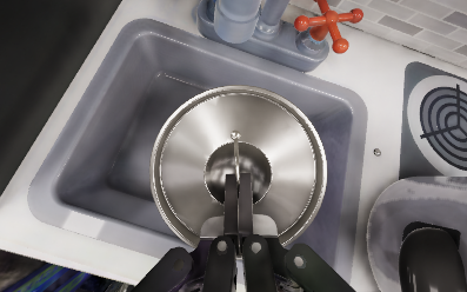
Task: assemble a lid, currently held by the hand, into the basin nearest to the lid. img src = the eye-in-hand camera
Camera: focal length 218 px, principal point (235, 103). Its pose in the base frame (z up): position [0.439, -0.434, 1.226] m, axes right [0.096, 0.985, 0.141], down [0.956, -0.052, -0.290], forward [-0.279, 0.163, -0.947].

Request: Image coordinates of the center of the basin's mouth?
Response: (224, 143)

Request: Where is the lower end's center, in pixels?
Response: (237, 169)

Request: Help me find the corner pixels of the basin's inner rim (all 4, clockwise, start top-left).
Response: (139, 27), (355, 104), (331, 287), (44, 198)

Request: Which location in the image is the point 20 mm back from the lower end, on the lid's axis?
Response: (238, 181)

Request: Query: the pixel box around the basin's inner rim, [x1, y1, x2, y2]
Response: [44, 27, 355, 287]

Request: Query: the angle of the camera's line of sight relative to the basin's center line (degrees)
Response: 9°

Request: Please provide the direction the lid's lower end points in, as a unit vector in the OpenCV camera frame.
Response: [0.01, -0.05, 1.00]

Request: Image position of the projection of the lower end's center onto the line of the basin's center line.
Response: (228, 138)

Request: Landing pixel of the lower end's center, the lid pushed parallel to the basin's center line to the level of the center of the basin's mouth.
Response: (232, 170)

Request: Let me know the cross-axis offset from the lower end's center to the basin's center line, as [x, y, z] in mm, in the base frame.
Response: [-22.5, -4.5, 0.0]

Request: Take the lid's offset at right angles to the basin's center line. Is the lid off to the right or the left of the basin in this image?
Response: The right

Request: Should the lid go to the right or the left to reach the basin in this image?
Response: The left

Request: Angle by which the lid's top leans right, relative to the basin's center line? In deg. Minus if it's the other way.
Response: -8

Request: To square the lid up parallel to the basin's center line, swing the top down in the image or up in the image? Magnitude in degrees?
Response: up, 20°

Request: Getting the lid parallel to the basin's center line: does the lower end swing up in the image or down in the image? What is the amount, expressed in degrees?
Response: down, 20°

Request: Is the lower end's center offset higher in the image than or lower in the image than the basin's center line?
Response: lower

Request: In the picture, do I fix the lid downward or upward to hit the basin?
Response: Fix it upward in the picture.

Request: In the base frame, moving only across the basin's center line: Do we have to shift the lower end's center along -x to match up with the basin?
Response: yes
